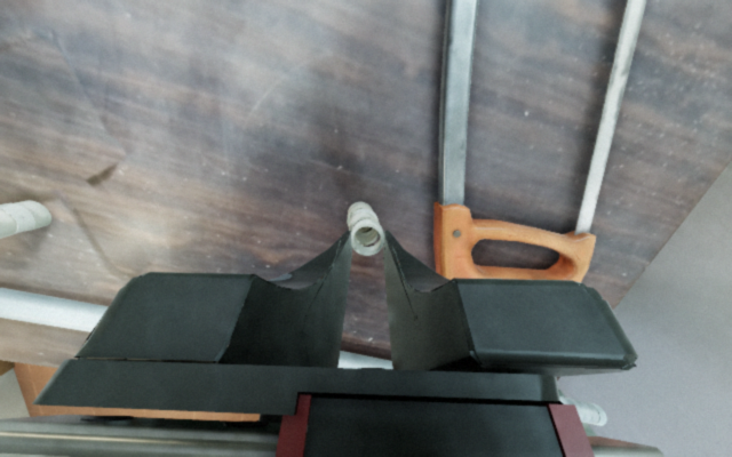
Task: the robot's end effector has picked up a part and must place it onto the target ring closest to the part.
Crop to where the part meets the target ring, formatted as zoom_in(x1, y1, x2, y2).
zoom_in(300, 170, 420, 290)
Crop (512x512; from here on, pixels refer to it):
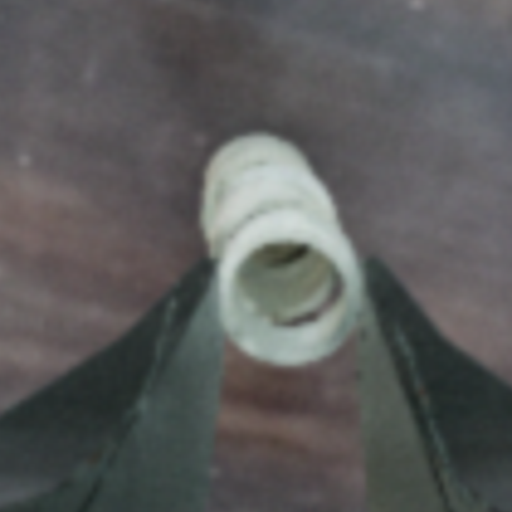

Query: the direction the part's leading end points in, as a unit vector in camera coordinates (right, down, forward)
[0.04, -0.30, 0.95]

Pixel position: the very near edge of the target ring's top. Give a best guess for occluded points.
(269, 197)

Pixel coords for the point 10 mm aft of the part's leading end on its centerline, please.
(287, 297)

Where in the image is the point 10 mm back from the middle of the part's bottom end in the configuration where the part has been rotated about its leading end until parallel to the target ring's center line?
(293, 300)

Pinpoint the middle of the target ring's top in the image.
(277, 260)

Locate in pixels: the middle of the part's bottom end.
(289, 274)

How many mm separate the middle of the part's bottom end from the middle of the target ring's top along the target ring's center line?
5 mm

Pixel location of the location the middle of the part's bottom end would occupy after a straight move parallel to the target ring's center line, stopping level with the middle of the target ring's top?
(287, 262)

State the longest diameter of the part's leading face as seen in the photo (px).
138

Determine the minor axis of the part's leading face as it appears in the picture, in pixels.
129
